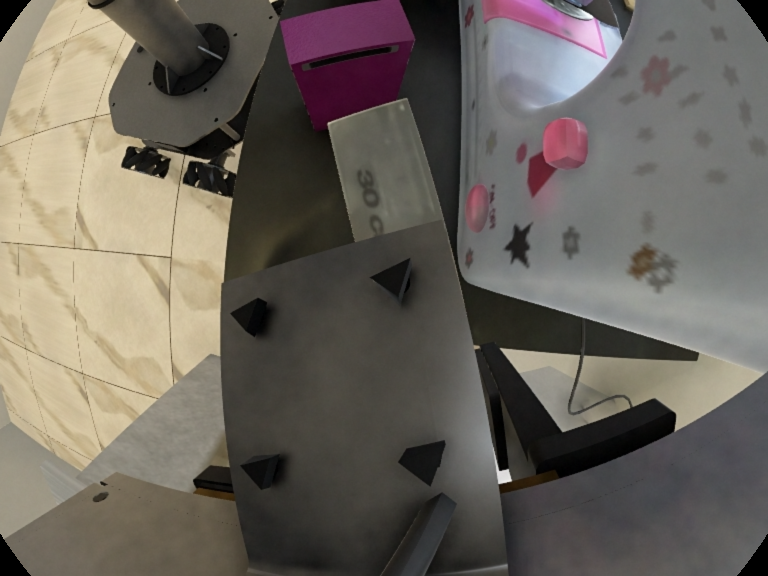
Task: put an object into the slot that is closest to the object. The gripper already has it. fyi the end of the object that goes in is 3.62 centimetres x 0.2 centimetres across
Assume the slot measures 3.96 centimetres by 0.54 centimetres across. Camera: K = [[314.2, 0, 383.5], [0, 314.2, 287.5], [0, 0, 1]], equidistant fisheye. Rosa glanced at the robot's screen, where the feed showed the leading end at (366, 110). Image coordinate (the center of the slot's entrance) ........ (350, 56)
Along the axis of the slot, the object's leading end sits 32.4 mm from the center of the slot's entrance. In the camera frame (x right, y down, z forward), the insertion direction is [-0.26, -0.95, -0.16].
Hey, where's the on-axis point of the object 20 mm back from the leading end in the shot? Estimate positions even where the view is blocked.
(377, 149)
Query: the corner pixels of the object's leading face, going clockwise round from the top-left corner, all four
(326, 122), (407, 97), (407, 99), (328, 124)
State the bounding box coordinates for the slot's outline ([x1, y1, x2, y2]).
[308, 46, 392, 69]
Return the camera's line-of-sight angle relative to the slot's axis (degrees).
57 deg
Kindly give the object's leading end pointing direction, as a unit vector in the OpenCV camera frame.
[-0.24, -0.97, -0.04]
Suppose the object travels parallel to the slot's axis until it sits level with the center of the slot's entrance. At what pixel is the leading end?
(349, 52)
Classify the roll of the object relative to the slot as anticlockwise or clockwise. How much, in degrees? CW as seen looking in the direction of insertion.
Anticlockwise, 14 deg
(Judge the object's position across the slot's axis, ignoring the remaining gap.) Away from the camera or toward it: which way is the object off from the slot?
toward
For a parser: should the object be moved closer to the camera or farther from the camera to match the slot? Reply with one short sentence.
It should be moved farther from the camera.
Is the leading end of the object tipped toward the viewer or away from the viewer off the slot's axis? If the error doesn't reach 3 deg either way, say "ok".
Away
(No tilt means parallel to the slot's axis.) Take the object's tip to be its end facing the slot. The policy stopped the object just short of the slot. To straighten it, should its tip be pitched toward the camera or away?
Its tip should be pitched toward the camera.
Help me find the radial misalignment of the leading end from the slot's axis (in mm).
4 mm
